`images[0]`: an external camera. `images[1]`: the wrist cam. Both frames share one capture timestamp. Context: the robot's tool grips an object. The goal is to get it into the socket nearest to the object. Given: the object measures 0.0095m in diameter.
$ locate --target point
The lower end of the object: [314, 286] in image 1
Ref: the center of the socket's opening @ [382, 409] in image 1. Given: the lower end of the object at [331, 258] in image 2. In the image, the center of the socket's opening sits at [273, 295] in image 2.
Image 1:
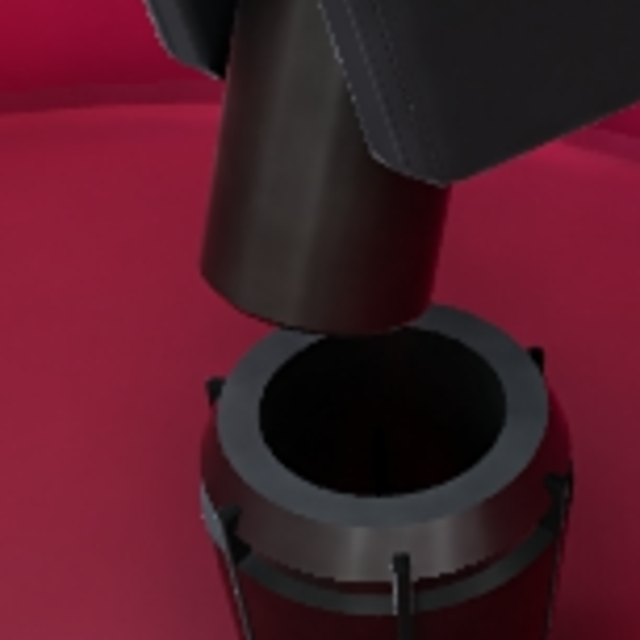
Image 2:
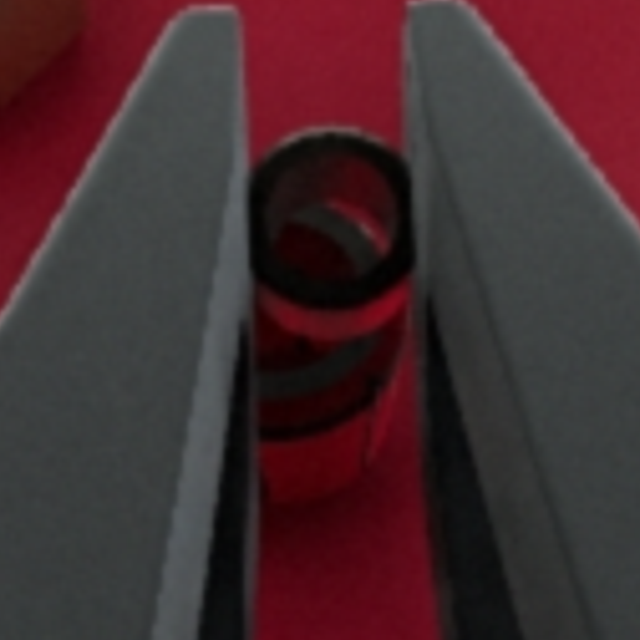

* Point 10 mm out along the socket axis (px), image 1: [371, 223]
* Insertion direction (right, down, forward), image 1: [0.04, 0.72, 0.69]
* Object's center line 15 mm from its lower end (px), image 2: [331, 217]
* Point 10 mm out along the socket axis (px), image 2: [262, 214]
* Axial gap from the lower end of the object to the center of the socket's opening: 5 mm
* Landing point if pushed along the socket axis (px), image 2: [334, 294]
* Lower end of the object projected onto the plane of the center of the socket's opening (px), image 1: [320, 371]
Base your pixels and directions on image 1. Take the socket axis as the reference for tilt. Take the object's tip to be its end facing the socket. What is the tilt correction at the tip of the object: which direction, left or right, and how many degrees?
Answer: Right, 12°
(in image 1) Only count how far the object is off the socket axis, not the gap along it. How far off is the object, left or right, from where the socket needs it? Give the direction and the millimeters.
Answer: 2 mm left
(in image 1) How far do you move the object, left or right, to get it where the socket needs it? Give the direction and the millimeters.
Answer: 2 mm right
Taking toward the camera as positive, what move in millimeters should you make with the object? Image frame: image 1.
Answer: 3 mm
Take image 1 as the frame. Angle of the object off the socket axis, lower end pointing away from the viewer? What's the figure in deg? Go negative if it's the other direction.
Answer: -16
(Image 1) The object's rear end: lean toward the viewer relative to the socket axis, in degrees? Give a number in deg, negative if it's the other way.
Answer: -16
